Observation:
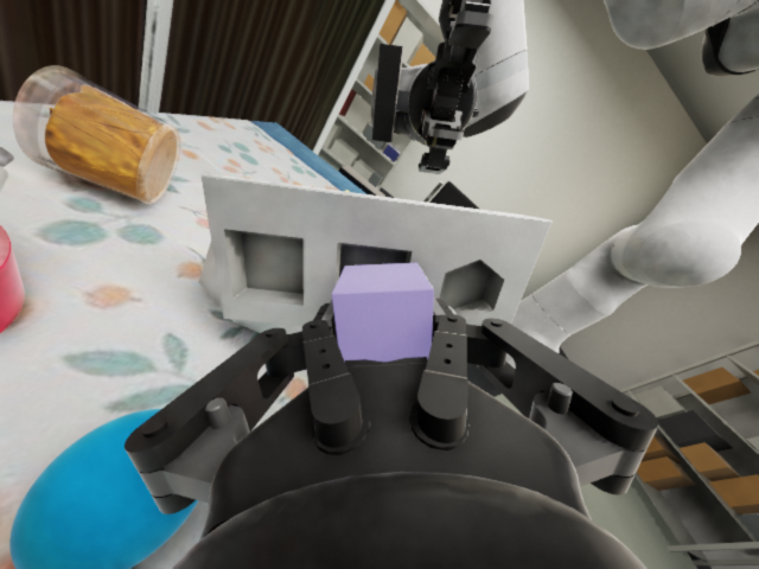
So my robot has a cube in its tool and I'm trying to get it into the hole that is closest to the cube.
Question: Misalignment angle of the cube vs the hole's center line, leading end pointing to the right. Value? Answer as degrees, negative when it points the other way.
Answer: 0

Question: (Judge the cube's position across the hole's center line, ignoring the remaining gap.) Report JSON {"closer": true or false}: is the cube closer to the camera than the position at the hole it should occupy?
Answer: {"closer": false}

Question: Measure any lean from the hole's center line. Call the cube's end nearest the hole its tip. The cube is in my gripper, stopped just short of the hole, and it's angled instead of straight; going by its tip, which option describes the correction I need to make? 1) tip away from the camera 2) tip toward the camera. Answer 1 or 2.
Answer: 2

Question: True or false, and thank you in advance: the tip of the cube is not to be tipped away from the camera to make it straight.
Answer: True

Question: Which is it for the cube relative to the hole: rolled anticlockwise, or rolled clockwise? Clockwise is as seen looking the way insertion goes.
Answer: Anticlockwise

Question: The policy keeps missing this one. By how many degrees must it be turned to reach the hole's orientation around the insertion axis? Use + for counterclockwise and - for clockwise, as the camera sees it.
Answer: -9°

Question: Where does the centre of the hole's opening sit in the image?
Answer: (371, 281)

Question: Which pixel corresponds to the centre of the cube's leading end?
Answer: (382, 297)

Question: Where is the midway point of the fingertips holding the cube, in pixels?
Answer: (382, 309)

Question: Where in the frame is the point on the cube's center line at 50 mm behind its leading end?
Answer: (384, 335)

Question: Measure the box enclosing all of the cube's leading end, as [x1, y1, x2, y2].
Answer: [344, 262, 417, 328]

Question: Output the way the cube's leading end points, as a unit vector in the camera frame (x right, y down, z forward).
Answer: [-0.01, -0.35, 0.94]

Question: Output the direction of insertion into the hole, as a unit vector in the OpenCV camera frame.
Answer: [-0.01, -0.39, 0.92]

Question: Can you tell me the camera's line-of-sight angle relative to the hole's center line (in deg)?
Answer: 22°

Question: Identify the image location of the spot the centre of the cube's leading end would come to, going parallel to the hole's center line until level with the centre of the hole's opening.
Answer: (382, 295)

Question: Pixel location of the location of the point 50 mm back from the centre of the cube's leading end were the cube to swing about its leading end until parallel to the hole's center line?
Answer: (384, 338)

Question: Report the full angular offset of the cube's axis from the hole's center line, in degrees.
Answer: 2°
